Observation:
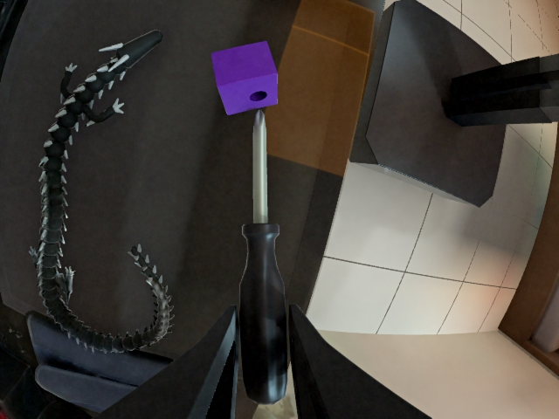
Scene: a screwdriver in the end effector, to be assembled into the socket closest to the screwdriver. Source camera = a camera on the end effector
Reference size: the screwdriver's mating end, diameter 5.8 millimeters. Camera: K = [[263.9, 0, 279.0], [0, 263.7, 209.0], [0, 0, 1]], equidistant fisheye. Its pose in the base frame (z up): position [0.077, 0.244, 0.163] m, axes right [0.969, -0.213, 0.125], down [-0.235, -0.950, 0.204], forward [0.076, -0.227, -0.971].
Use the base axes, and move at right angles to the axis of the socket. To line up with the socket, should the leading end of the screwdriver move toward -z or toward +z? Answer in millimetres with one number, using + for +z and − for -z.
8.0
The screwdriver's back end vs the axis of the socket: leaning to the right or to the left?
left
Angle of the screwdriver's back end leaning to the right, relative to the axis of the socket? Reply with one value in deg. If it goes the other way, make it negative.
-13
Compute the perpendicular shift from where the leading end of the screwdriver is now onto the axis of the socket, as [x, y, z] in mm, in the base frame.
[0.1, 3.1, 8.0]
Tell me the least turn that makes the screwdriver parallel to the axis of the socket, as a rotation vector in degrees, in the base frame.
[0, 5, 12]
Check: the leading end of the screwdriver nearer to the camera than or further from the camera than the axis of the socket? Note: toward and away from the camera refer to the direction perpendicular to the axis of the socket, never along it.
further
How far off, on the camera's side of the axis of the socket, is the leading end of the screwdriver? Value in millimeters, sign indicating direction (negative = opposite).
-8.6
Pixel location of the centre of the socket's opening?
(258, 96)
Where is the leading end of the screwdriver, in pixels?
(259, 110)
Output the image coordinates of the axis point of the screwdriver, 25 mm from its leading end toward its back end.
(259, 161)
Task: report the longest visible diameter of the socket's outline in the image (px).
18 px
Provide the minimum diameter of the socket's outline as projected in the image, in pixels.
9 px
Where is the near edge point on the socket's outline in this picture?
(257, 91)
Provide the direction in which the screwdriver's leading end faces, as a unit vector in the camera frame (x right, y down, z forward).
[-0.03, -0.99, 0.15]
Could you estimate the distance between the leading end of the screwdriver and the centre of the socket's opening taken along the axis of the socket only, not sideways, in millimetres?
2.2 mm
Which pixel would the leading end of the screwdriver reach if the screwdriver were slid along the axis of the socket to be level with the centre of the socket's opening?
(258, 106)
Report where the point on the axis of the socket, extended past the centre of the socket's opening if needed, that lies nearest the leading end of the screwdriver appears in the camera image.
(259, 100)
